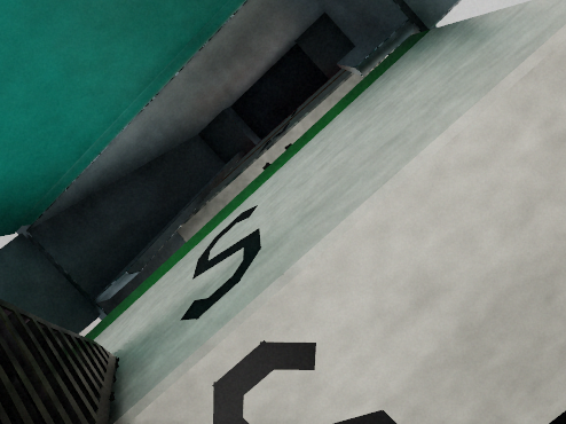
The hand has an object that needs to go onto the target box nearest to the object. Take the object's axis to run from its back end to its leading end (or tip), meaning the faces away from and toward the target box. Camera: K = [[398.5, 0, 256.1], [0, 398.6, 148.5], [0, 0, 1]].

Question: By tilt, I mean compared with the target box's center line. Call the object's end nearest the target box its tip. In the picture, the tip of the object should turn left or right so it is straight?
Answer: right
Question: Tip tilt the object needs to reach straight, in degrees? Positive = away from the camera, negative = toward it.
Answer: -5°
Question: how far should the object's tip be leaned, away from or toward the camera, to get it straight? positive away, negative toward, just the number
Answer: -5°
